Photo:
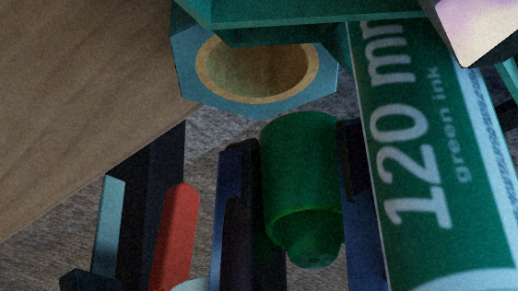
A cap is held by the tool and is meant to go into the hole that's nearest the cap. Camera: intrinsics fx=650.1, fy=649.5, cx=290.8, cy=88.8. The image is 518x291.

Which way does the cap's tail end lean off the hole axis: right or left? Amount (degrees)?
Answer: 0 deg
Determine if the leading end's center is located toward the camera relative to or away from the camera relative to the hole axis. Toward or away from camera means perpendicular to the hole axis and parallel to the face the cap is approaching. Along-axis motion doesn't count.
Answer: away
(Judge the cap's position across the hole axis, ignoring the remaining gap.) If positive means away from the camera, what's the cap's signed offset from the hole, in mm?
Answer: +8 mm
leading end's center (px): (304, 138)
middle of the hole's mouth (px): (257, 66)
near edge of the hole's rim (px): (254, 31)
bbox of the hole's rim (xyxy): [206, 31, 308, 97]
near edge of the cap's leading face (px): (304, 110)
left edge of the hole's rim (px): (206, 69)
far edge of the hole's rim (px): (260, 97)
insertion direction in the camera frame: [-0.05, -0.78, 0.62]
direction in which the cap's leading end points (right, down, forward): [-0.05, -0.77, 0.64]
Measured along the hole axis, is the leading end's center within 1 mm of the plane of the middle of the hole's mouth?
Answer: no
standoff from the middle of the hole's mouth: 1.4 cm
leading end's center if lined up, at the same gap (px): (259, 118)
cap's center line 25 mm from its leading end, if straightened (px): (313, 252)
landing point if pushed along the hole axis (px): (300, 87)
